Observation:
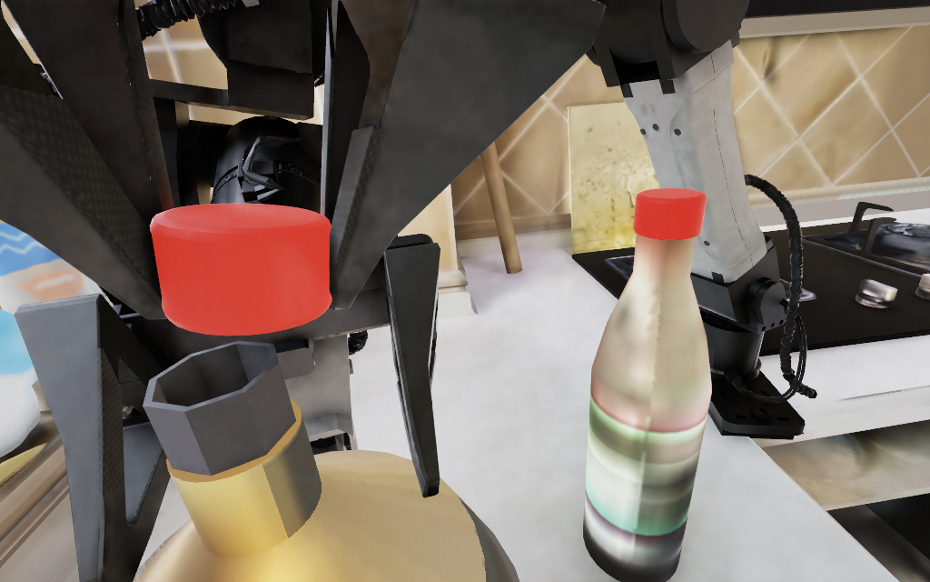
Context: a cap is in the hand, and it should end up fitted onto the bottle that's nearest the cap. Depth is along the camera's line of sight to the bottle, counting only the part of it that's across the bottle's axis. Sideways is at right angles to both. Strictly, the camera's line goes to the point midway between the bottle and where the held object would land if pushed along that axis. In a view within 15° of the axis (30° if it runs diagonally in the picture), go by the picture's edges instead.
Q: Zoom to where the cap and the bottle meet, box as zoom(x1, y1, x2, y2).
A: zoom(0, 150, 400, 550)
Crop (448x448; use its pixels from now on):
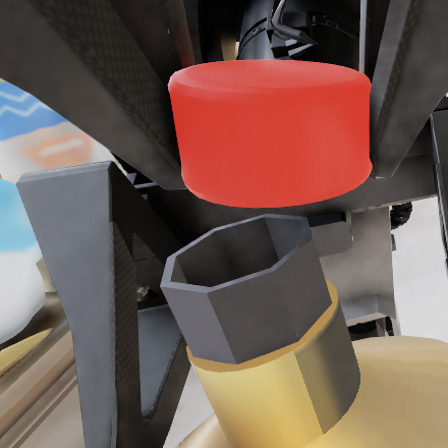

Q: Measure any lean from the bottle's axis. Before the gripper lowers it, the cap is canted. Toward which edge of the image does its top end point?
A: Right

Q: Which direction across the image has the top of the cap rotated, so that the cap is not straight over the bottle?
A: Right

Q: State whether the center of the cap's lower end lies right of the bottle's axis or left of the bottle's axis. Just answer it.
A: Right

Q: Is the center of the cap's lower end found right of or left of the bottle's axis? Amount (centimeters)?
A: Right, 1.09 cm

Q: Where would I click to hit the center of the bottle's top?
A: (241, 247)

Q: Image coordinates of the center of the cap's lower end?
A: (285, 175)

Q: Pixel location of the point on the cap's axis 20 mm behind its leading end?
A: (277, 71)

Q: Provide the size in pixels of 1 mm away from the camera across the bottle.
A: 2.3

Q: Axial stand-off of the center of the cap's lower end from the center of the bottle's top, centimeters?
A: 1.18 cm

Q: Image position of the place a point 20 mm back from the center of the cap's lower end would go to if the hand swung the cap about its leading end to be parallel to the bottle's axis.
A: (254, 73)

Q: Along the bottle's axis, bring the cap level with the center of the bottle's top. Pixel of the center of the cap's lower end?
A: (301, 228)

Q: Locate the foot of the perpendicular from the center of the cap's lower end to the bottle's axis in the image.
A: (221, 193)
